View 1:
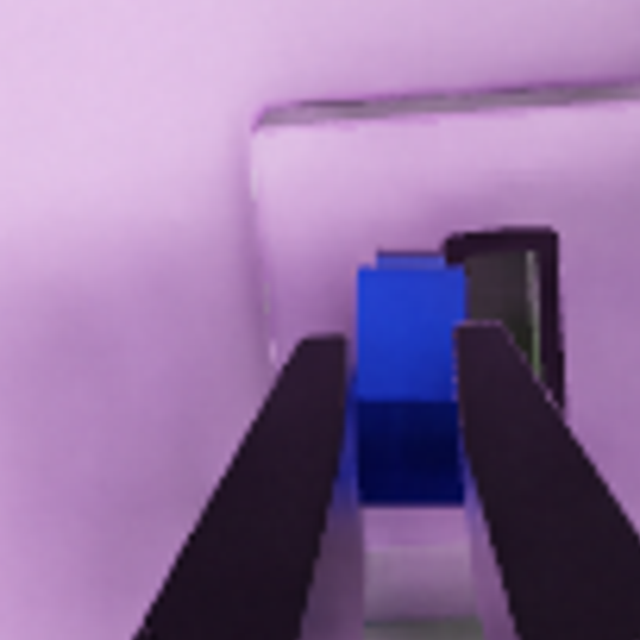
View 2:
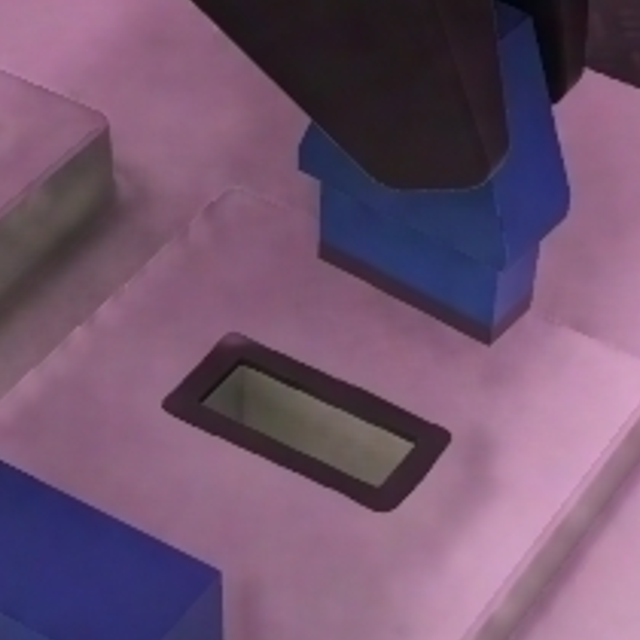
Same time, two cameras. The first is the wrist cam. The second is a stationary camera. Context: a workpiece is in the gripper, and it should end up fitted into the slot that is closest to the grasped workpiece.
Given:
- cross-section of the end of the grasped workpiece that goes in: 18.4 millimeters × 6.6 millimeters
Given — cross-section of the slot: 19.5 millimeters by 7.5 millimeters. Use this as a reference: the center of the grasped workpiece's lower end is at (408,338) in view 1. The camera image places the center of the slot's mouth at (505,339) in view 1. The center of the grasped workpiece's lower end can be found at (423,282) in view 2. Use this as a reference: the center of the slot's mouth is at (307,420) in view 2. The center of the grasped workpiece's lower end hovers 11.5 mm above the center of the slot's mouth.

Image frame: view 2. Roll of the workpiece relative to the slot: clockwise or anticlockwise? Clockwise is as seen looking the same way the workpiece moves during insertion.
clockwise

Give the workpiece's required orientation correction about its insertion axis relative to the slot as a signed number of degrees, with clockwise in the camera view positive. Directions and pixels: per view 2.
-5°

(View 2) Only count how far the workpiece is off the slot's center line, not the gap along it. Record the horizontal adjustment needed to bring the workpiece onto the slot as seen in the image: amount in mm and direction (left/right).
9 mm left

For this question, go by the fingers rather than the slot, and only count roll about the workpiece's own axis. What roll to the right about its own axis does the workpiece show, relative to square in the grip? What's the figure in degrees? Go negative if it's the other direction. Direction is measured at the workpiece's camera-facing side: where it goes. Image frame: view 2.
-5

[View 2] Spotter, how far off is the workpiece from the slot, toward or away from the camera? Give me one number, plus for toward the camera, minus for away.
-6 mm

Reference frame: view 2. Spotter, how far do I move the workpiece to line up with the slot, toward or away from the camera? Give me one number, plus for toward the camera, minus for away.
+6 mm

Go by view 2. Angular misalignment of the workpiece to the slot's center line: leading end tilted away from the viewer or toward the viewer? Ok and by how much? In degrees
0°

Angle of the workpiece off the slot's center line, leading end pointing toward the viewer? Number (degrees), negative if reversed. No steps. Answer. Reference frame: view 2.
0
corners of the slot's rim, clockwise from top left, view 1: (464,255), (536,250), (544,419), (475,425)
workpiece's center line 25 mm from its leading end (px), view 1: (410,449)
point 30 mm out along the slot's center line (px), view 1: (529,462)
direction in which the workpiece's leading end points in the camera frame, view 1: [-0.02, -0.35, 0.94]
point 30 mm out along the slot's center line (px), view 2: (317,140)
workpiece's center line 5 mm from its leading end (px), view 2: (427,236)
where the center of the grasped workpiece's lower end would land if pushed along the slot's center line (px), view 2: (414,379)
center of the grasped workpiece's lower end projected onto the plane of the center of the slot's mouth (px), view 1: (408,299)

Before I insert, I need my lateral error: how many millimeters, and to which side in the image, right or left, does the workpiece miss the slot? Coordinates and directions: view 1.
10 mm, left

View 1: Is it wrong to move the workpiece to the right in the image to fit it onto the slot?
No
